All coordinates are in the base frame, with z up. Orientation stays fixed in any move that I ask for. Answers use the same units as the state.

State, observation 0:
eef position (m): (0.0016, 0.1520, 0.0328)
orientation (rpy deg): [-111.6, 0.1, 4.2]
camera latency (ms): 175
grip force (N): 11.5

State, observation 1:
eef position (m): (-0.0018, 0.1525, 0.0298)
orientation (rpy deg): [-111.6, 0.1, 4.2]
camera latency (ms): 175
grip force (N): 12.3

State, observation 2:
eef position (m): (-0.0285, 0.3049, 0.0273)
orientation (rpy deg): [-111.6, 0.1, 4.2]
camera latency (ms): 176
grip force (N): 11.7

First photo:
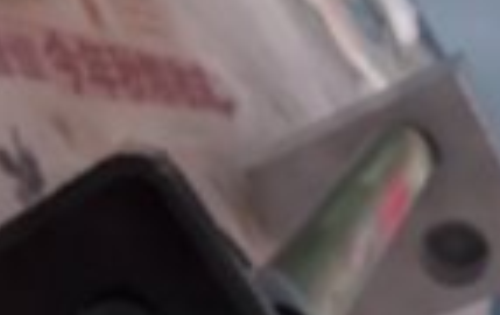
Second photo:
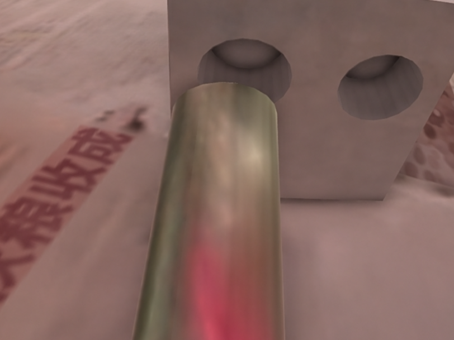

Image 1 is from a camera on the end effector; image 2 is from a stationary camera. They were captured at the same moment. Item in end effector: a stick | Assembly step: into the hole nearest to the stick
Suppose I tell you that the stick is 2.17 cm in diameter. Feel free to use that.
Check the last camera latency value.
176 ms

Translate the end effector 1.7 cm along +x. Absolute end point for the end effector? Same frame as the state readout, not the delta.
(-0.0115, 0.3049, 0.0273)

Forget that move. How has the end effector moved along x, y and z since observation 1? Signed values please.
(-0.0267, 0.1524, -0.0025)
